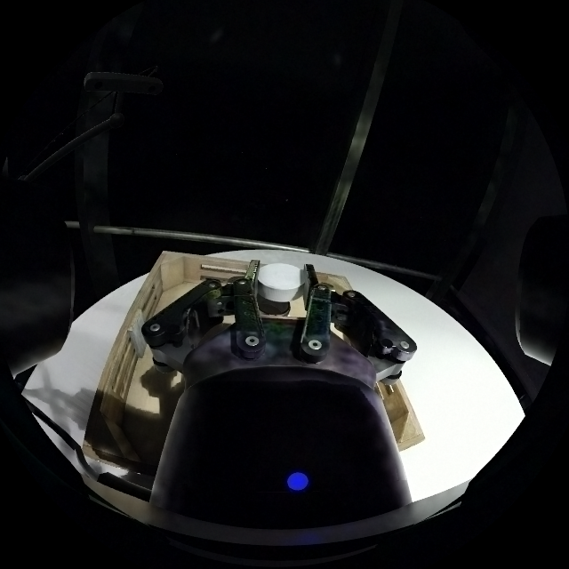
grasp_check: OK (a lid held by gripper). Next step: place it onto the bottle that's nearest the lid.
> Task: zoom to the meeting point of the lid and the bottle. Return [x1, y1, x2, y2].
[220, 240, 320, 340]
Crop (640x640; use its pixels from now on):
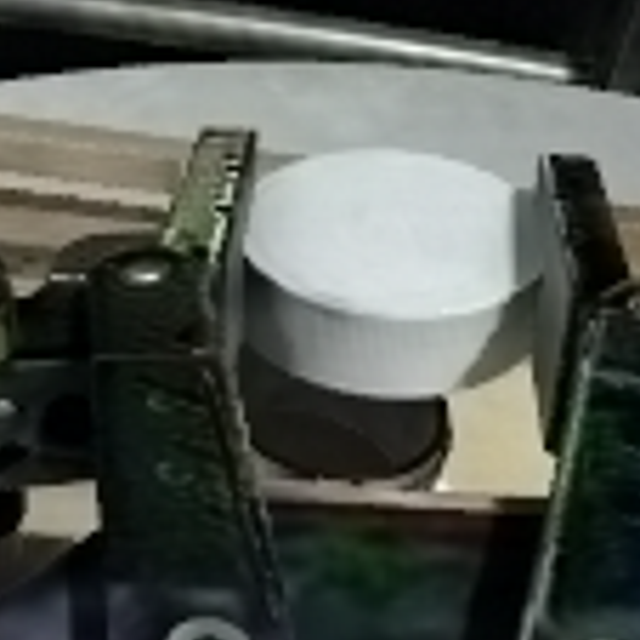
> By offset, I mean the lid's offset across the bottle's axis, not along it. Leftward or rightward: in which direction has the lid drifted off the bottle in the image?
Rightward
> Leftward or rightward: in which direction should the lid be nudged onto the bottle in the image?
Leftward
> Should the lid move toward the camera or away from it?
away
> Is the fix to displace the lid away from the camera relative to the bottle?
Yes
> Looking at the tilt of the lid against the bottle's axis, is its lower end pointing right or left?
Right
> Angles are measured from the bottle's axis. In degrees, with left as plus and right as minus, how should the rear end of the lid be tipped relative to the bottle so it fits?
-10°
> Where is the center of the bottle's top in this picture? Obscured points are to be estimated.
(329, 391)
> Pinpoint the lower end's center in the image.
(386, 303)
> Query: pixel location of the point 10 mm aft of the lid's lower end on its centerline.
(392, 235)
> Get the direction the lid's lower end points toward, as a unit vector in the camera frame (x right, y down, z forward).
[-0.08, 0.84, 0.54]
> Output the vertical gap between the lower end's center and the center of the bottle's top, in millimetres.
20 mm
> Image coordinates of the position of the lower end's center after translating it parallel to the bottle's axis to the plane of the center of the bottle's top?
(351, 416)
